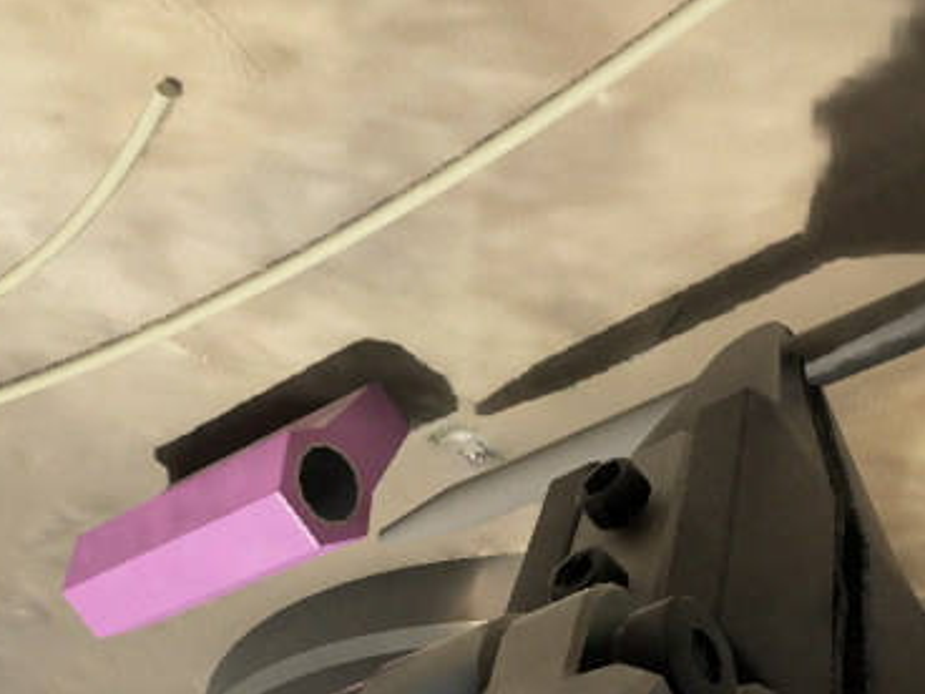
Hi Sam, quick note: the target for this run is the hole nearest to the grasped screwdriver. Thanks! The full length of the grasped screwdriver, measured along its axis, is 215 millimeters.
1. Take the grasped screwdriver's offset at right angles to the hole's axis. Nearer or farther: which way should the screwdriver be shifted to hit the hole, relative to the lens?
Nearer
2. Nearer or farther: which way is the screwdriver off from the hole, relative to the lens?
Farther
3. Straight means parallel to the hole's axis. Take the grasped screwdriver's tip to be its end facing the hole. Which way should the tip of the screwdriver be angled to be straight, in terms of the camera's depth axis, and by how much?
Toward the camera, 2°
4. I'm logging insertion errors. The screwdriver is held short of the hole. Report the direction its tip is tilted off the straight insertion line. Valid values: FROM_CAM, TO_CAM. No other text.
FROM_CAM
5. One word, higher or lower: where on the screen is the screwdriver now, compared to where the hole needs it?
lower
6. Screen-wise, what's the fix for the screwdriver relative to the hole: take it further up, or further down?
Take it further up on the screen.
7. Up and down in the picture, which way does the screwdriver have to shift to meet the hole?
Up
